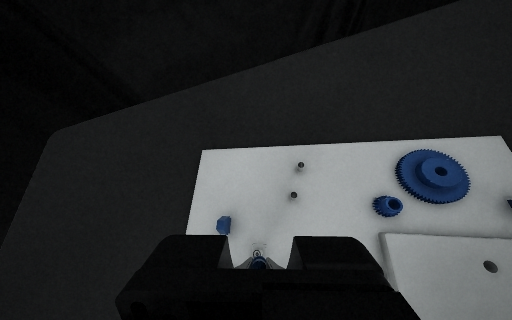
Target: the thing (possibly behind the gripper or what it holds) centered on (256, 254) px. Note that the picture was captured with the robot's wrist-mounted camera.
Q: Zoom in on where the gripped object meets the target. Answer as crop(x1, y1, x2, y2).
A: crop(220, 200, 320, 300)
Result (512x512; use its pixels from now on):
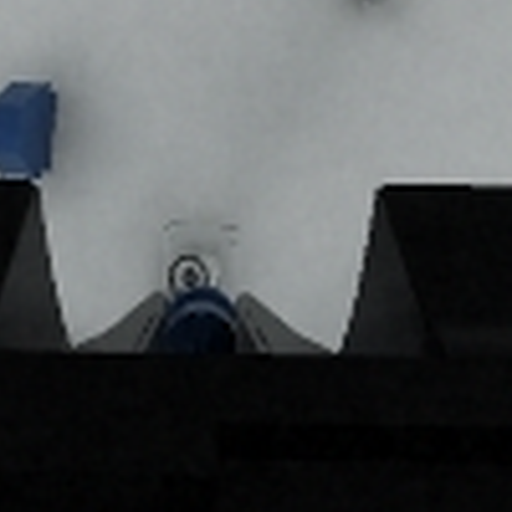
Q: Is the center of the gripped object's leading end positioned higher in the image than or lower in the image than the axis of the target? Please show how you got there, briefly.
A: Leading end at (201, 328), target at (188, 278)
Gap along the axis ≈ 21.8 mm
Pushed straight on, it lands at (219, 308)
Its miss has a component of 28.6 px down in the image
Scale that way ≈ 5.53 px/mm
Offset = 28.6 / 5.53 = 5.2 mm
So: Lower
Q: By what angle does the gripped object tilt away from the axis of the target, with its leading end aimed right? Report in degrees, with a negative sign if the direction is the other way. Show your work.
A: Leading end at (201, 328)
10 mm back along its center line: (201, 346)
If it were straight, that would be at (191, 339)
The difference has a component of 9.6 px right
At about 5.71 px/mm, that's 9.6 / 5.71 = 1.7 mm
Its back end leans asin(1.7 / 10) = 10° that way, so its leading end points left
So: -10
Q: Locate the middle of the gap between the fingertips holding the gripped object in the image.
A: (197, 314)
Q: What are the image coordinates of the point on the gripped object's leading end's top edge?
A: (201, 283)
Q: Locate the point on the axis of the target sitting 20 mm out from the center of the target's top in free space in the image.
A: (168, 293)
